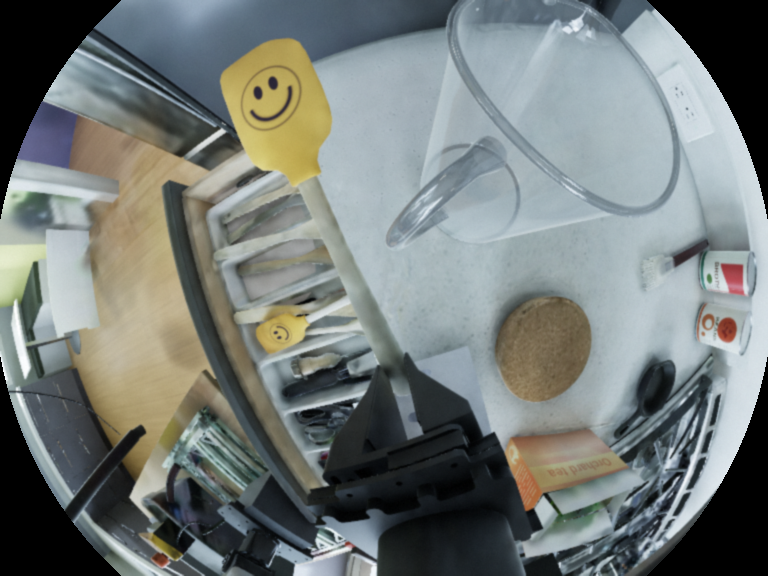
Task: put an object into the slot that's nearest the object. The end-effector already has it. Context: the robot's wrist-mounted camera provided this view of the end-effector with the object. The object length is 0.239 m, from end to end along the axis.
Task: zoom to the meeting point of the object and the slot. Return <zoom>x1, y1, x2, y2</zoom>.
<zoom>340, 310, 470, 440</zoom>
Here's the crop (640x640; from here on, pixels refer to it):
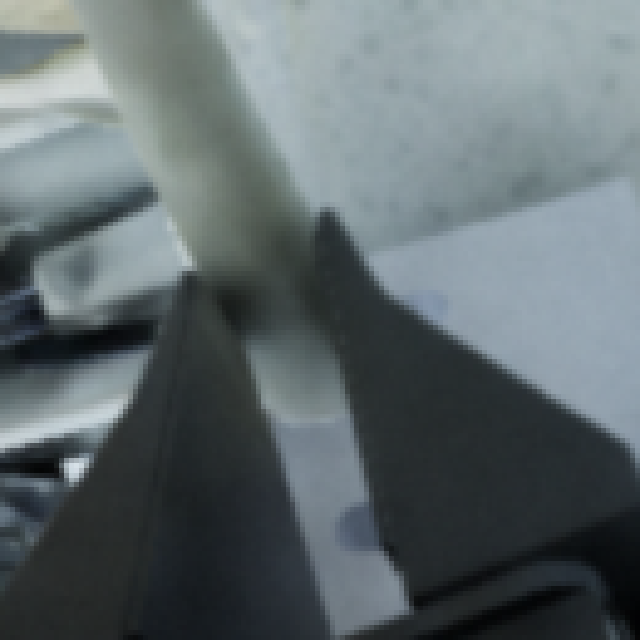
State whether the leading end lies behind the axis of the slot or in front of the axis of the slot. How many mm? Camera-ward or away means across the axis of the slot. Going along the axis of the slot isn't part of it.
3 mm behind
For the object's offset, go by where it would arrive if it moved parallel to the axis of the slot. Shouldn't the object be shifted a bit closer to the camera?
Yes
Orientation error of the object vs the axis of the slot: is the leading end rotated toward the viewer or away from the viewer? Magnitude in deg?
6° toward
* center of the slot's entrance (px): (402, 518)
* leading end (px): (339, 408)
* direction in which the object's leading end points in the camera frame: [0.38, 0.86, 0.34]
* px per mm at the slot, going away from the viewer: 5.1
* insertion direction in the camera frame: [0.39, 0.80, 0.45]
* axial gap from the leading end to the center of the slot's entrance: 27 mm
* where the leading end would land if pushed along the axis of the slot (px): (397, 503)
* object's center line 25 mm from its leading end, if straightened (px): (274, 300)
